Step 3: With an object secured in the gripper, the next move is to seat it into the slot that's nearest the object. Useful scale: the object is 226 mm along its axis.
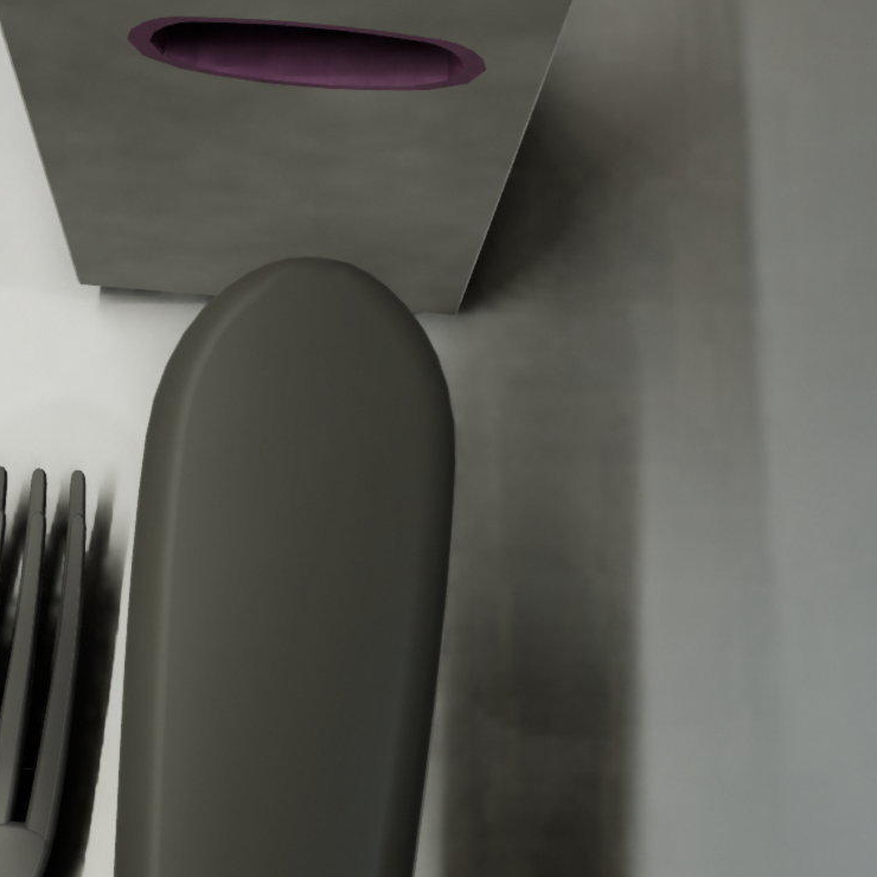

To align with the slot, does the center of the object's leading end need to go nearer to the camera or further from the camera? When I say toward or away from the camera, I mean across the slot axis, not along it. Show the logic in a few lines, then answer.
Leading end at (320, 259), slot at (307, 56)
Gap along the axis ≈ 14.4 mm
Pushed straight in, it lands at (334, 77)
Its miss has a component of 19.3 px further from the camera
Scale that way ≈ 7.52 px/mm
Offset = 19.3 / 7.52 = 2.6 mm
Final answer: Nearer
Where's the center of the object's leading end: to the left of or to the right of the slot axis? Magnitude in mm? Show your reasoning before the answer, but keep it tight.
Leading end at (320, 259), slot at (307, 56)
Gap along the axis ≈ 14.4 mm
Pushed straight in, it lands at (334, 77)
Its miss has a component of 29.1 px to the right
Scale that way ≈ 14.01 px/mm
Offset = 29.1 / 14.01 = 2.1 mm
Final answer: 2.1 mm right
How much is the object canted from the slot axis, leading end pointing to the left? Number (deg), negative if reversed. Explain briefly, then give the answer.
Leading end at (320, 259)
30 mm back along its center line: (272, 720)
If it were straight, that would be at (285, 721)
The difference has a component of 12.2 px to the left
At about 16.88 px/mm, that's 12.2 / 16.88 = 0.7 mm
Its rear end leans asin(0.7 / 30) = 1° that way, so its leading end points to the right
Final answer: -1
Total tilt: 1°
